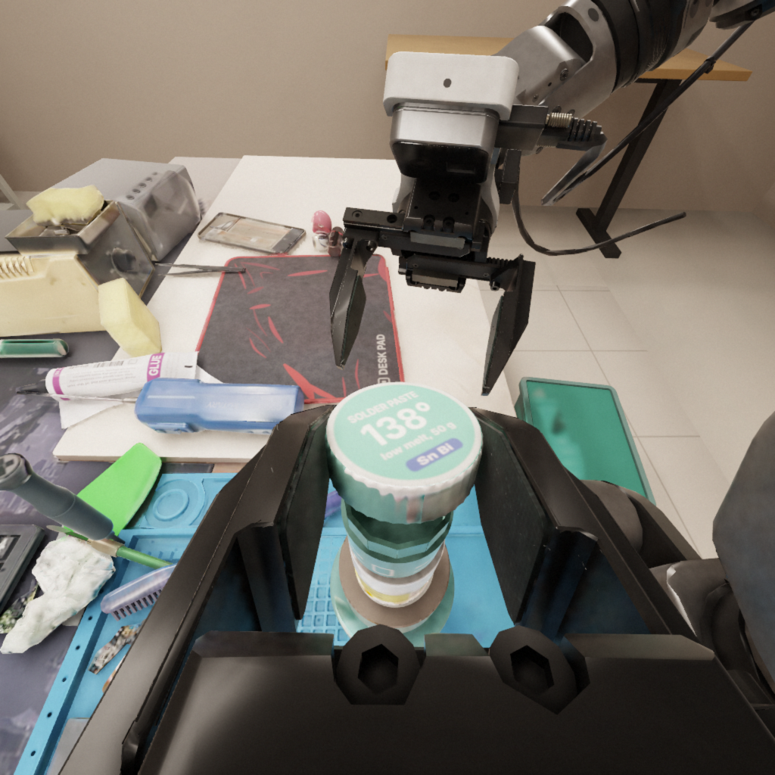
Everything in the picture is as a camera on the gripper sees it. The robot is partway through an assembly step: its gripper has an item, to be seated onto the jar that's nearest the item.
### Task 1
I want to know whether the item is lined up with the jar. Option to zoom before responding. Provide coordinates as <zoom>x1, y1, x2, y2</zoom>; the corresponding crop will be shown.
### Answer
<zoom>290, 370, 530, 610</zoom>
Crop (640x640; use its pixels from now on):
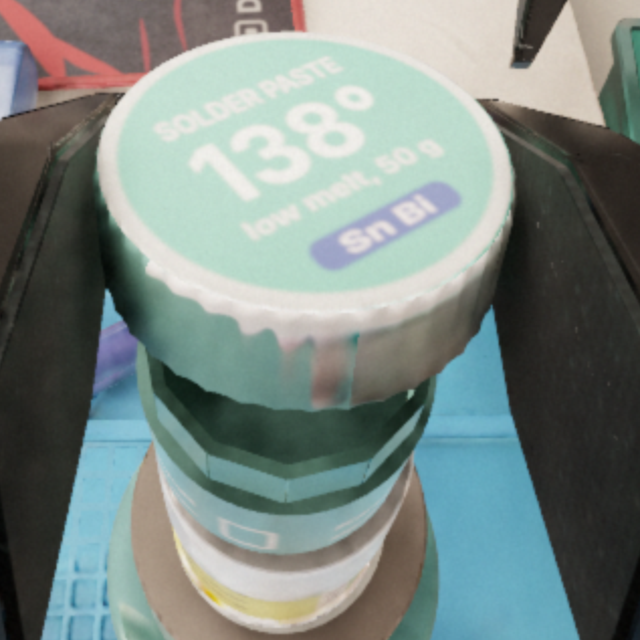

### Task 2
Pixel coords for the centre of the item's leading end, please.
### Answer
(298, 240)

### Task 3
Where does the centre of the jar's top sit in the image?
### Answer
(289, 321)

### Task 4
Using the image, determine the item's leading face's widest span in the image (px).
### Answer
395 px

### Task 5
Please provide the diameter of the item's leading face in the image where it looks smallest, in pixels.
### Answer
296 px

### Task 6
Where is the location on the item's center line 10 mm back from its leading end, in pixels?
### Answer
(303, 164)

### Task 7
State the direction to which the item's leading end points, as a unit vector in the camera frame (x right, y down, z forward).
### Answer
[-0.03, 0.81, 0.58]

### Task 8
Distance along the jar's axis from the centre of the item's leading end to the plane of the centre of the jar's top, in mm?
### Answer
15.3 mm

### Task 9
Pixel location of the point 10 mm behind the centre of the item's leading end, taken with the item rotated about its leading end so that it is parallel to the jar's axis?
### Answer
(303, 187)

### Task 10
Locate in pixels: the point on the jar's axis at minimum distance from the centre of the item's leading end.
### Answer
(296, 256)

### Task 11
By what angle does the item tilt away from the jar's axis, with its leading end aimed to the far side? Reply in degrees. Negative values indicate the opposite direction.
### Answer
-15

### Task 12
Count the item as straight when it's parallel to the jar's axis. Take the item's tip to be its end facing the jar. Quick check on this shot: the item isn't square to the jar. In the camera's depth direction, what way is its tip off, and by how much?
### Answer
Toward the camera, 15°

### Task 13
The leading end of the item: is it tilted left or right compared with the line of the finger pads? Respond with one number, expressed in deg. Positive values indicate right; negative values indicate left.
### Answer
-1

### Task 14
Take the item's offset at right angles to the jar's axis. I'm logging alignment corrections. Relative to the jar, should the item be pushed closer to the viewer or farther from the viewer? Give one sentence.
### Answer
It should be pushed closer to the viewer.

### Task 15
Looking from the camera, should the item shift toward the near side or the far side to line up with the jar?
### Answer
Near side
